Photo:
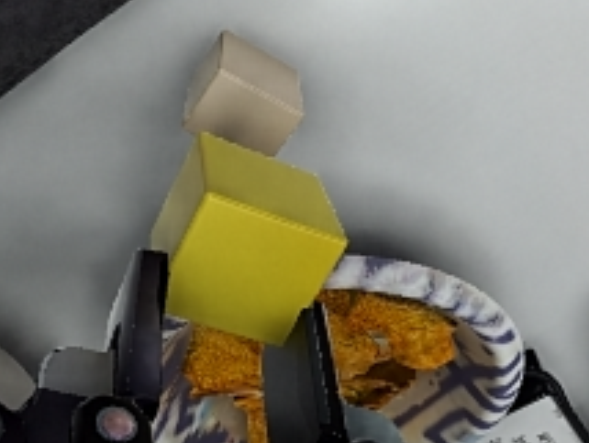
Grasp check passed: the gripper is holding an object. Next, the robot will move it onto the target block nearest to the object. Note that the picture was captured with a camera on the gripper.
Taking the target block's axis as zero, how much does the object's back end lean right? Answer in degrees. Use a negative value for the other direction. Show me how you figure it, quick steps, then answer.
Leading end at [233, 205]
20 mm back along its center line: [239, 253]
If it were straight, that would be at [228, 262]
The difference has a component of 10.8 px right
At about 4.95 px/mm, that's 10.8 / 4.95 = 2.2 mm
Its back end leans asin(2.2 / 20) = 6° that way, so its leading end points left
Answer: +6
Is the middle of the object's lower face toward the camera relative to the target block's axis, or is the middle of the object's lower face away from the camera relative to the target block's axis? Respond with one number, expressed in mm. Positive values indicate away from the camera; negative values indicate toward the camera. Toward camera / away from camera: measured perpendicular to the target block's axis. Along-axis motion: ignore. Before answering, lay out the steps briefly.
Leading end at [233, 205], target block at [242, 123]
Gap along the axis ≈ 34.6 mm
Pushed straight on, it lands at [240, 130]
Its miss has a component of 7.1 px away from the camera
Scale that way ≈ 3.17 px/mm
Offset = 7.1 / 3.17 = 2.2 mm
Answer: +2.2
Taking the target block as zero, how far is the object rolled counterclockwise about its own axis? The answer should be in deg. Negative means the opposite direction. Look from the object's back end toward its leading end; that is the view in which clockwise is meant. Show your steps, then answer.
Across its leading end, its midline runs from [173, 182] to [291, 225]
Matched to the target block, that would run from [175, 177] to [288, 230]
So it's rolled about 6° counterclockwise
Answer: +6
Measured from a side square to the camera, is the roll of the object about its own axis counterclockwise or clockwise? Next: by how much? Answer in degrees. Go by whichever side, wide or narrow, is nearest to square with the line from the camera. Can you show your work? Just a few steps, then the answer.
Across its leading end, its midline runs from [173, 182] to [291, 225]
Square to the camera, that would run from [169, 212] to [297, 197]
So it's rolled about 30° clockwise
Answer: clockwise, 30 degrees
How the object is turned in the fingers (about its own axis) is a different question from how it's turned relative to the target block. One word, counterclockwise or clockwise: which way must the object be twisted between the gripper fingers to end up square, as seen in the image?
counterclockwise
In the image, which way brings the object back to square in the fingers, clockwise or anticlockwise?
anticlockwise
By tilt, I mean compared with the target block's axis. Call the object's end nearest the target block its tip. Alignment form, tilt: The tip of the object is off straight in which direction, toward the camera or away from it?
The tip is off straight by 7° away from the camera.
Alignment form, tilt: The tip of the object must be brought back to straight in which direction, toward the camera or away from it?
The tip must be brought back 7° toward the camera.
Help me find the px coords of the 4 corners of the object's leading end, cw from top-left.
[198, 128], [319, 174], [265, 272], [149, 233]
